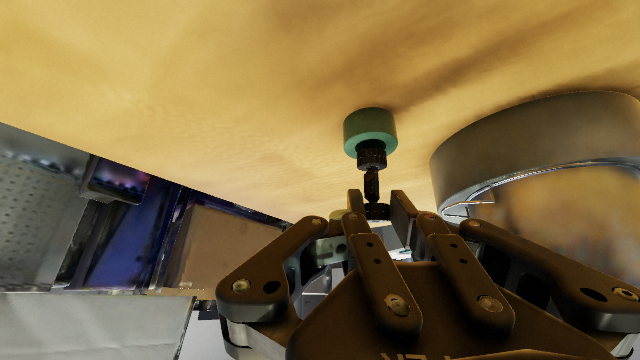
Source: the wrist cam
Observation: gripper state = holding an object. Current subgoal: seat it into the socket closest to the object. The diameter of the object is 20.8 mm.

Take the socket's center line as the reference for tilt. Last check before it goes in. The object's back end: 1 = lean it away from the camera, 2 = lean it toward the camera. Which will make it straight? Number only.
2
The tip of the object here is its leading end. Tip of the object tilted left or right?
Right
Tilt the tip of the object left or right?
Left
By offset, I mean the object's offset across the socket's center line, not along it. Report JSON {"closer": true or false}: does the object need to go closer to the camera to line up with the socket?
{"closer": true}
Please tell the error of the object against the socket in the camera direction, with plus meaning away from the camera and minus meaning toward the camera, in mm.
+2.9 mm
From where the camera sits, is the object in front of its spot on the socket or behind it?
behind
